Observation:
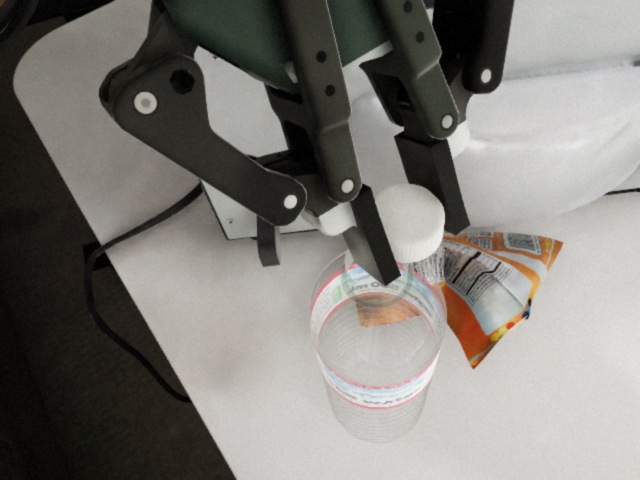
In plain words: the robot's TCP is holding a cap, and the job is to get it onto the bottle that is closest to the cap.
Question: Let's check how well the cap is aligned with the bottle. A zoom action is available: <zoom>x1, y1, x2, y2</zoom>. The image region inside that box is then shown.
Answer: <zoom>300, 150, 520, 370</zoom>
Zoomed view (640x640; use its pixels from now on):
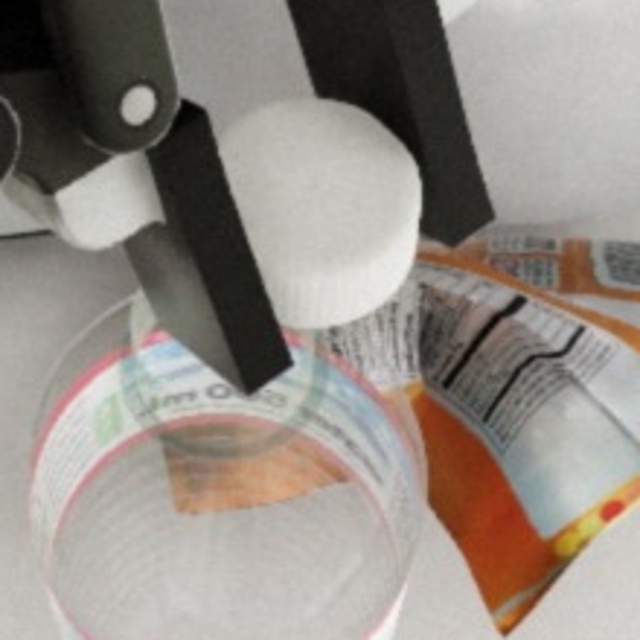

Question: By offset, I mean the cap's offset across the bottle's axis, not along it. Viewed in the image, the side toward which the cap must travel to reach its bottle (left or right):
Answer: Left

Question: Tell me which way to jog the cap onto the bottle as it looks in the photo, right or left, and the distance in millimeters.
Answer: Left, 9.9 millimeters

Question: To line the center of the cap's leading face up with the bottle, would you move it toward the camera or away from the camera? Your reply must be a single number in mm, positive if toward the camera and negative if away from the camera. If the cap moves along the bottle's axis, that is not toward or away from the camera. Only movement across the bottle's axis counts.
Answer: 9.7

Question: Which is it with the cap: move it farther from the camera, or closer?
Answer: Move it closer to the camera, 9.7 mm.
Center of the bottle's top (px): x=222, y=361
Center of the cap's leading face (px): x=305, y=232
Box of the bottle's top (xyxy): [117, 270, 329, 458]
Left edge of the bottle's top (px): x=117, y=355
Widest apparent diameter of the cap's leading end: 220 px
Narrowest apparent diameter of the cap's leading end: 184 px
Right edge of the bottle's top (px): x=330, y=367
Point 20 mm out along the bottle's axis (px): x=222, y=286
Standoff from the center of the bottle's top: 17.9 mm
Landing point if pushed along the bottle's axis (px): x=299, y=301
